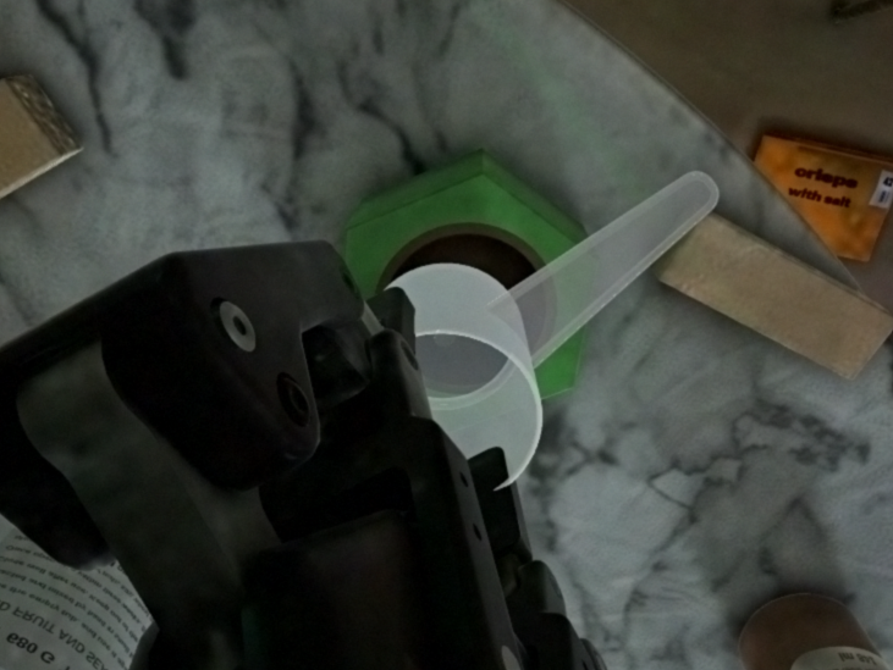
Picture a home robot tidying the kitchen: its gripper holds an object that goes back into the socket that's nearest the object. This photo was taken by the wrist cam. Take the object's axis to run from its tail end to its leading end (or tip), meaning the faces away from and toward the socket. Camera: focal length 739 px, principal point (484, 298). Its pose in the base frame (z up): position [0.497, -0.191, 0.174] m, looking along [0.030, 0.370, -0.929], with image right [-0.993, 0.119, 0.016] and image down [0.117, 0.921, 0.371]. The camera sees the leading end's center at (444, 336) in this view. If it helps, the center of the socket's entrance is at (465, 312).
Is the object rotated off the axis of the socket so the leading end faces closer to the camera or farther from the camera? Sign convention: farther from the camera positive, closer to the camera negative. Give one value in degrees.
0.2
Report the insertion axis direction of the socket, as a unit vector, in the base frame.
[0.00, 0.00, -1.00]
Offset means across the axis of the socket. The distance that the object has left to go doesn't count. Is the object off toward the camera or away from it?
away
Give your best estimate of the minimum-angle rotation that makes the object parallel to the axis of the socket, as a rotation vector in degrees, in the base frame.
[0, 1, 0]
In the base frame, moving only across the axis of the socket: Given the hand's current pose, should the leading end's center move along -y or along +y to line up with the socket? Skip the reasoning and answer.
-y
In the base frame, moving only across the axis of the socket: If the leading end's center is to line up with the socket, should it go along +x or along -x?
-x
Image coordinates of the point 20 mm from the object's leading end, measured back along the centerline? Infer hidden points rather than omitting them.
(442, 368)
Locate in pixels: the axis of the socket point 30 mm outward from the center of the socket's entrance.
(463, 359)
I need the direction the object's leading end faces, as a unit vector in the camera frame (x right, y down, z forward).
[-0.03, -0.37, 0.93]
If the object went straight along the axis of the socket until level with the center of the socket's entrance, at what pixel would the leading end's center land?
(445, 331)
